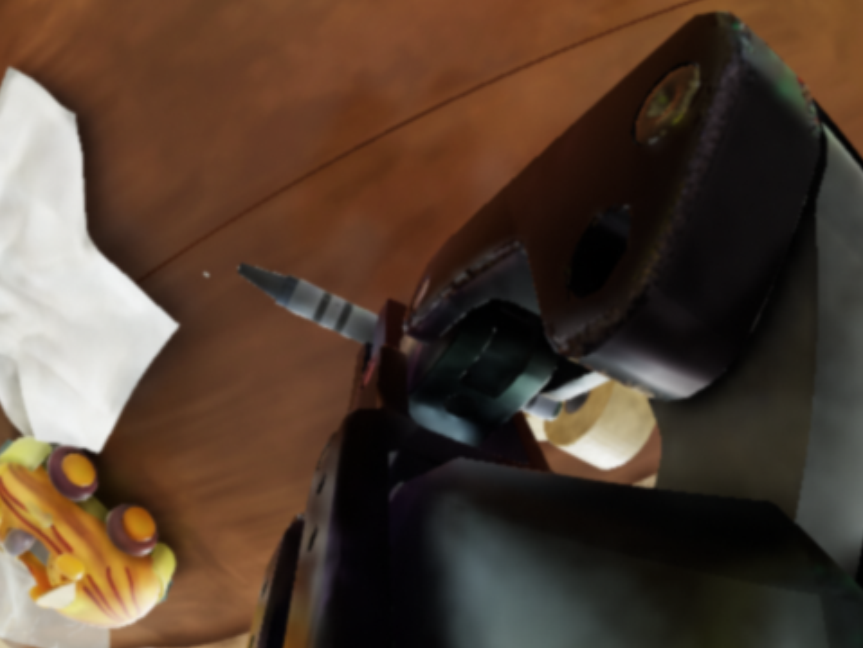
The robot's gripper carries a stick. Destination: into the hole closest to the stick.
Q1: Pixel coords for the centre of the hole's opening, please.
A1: (577, 396)

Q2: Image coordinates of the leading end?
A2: (555, 409)

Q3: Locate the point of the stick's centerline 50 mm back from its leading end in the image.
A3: (391, 339)

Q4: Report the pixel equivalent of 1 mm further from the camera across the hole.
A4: 1.7

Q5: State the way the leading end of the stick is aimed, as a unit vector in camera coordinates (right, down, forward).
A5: [0.87, 0.43, 0.24]

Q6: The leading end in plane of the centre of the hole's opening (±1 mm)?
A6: no

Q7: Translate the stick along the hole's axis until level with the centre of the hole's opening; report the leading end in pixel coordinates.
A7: (582, 423)

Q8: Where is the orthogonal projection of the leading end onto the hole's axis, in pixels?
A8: (552, 381)

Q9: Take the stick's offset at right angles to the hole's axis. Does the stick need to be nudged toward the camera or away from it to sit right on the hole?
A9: Away from it

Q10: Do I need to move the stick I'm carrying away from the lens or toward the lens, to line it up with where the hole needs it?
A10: I need to move it away from the lens.

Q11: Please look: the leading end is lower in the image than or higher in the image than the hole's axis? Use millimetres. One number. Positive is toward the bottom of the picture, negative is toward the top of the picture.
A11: 6

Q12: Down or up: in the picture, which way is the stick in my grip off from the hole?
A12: down

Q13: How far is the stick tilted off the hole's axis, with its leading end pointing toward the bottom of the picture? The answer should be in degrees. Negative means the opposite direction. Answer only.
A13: -6

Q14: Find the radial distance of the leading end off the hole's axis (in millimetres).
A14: 12 mm
